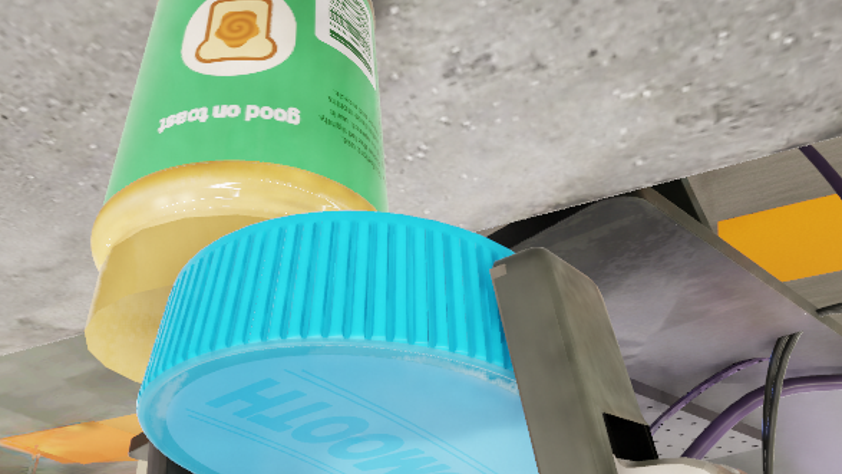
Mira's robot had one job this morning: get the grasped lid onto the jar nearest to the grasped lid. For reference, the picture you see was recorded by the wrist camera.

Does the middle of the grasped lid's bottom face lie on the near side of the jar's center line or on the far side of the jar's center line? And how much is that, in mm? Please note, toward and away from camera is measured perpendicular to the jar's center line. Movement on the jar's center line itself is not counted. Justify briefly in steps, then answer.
Leading end at (363, 334), jar at (239, 351)
Gap along the axis ≈ 7.8 mm
Pushed straight on, it lands at (361, 296)
Its miss has a component of 56.1 px to the near side
Scale that way ≈ 2.02 px/mm
Offset = 56.1 / 2.02 = 27.8 mm
=> near side, 27.8 mm
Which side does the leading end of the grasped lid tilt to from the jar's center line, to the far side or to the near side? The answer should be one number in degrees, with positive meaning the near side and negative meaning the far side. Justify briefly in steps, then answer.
If it were straight, the grasped lid would be seen about 67° from end-on
It's seen about 61° from end-on
Its back end leans 67 - 61 = 6° to the near side, so its leading end points to the far side
=> -6
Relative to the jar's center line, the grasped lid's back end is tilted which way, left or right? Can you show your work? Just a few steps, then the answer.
Leading end at (363, 334)
20 mm back along its center line: (357, 445)
If it were straight, that would be at (368, 450)
The difference has a component of 11.8 px left
At about 6.07 px/mm, that's 11.8 / 6.07 = 1.9 mm
Its back end leans asin(1.9 / 20) = 5° that way, so its leading end points right
=> left
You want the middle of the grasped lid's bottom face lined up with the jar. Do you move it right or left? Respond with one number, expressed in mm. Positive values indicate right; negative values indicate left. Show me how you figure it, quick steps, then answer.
Leading end at (363, 334), jar at (239, 351)
Gap along the axis ≈ 7.8 mm
Pushed straight on, it lands at (361, 296)
Its miss has a component of 120.1 px right
Scale that way ≈ 4.78 px/mm
Offset = 120.1 / 4.78 = 25.1 mm
=> -25.1
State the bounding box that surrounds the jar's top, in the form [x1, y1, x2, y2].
[86, 281, 385, 399]
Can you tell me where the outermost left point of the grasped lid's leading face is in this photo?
(172, 315)
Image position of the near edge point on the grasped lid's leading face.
(388, 210)
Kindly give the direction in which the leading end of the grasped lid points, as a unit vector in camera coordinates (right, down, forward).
[0.07, -0.71, 0.70]
